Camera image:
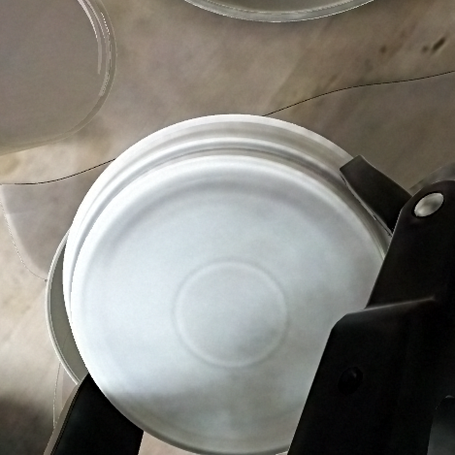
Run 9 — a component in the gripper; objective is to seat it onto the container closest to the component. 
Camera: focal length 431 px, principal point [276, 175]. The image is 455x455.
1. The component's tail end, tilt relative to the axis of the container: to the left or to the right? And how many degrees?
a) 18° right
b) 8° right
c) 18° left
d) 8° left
d
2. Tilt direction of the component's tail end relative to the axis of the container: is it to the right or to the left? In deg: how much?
8° left
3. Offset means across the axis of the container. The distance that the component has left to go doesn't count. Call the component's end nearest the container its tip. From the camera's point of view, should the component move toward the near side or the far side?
Toward the far side.
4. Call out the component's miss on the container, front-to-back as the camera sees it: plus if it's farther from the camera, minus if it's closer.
-14.1 mm
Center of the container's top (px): [197, 309]
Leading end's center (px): [238, 294]
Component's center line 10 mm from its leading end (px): [234, 311]
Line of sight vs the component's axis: 25°
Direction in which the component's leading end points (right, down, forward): [0.03, -0.16, 0.99]
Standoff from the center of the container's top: 18.7 mm
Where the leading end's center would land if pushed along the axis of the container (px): [237, 269]
